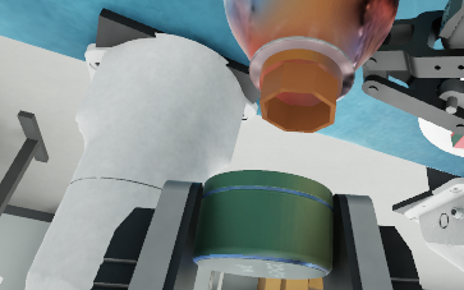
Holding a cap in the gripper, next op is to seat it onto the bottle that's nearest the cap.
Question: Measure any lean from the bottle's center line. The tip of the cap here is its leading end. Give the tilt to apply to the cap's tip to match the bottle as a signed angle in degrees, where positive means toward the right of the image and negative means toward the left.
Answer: +2°
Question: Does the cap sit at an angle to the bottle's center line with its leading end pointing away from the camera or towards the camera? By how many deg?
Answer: Towards, 4°
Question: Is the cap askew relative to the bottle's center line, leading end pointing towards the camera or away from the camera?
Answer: Towards
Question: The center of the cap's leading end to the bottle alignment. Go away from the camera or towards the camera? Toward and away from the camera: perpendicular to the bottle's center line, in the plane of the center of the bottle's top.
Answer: Away
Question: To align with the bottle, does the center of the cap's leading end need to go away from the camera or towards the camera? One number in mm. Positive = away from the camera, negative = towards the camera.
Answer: 10
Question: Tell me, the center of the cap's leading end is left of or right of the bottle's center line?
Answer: Left
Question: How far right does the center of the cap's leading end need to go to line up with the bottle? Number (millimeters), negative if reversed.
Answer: 5
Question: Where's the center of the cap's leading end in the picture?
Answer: [268, 193]
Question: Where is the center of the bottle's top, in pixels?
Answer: [297, 112]
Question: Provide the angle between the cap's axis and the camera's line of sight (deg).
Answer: 72°
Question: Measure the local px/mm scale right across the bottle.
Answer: 3.5
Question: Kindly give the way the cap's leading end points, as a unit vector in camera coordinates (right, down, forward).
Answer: [0.08, -0.85, 0.52]
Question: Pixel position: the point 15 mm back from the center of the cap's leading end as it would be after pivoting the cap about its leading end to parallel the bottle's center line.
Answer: [259, 265]
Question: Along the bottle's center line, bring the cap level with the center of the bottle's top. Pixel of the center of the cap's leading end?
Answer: [282, 89]
